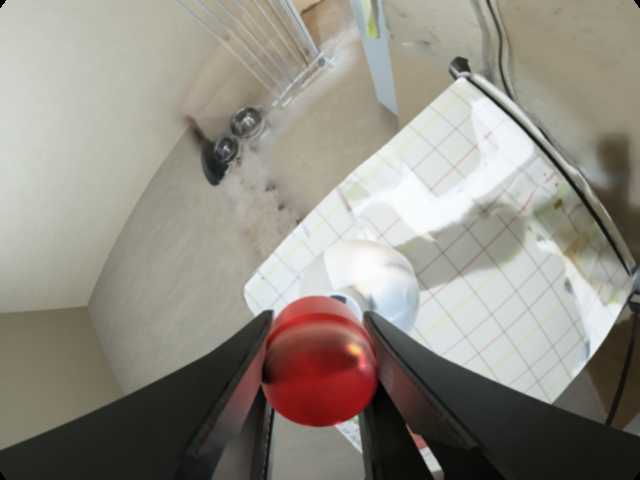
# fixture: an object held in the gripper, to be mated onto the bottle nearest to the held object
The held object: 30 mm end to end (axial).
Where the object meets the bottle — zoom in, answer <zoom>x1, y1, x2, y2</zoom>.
<zoom>170, 210, 400, 440</zoom>
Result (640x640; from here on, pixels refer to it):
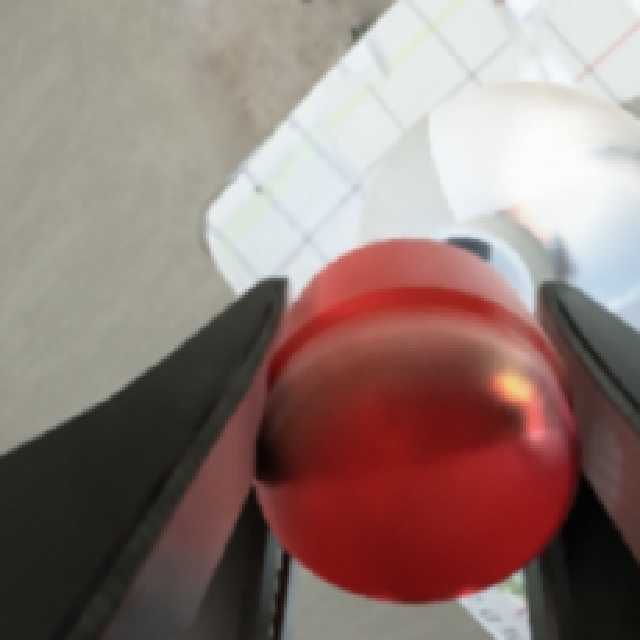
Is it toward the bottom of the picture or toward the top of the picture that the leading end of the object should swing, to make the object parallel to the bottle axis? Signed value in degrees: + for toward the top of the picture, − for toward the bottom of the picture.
-3
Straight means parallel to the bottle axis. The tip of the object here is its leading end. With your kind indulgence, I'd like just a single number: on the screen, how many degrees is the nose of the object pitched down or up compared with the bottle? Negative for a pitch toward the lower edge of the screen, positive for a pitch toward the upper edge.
+3°
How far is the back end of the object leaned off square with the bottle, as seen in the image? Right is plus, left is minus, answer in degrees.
22°
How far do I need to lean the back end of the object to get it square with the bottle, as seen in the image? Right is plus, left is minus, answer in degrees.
-22°
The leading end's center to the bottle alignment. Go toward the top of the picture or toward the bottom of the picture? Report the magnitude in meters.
0.000 m
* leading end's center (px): (408, 356)
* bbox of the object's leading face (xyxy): [283, 235, 533, 465]
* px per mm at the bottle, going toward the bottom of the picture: 6.4
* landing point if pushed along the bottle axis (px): (482, 298)
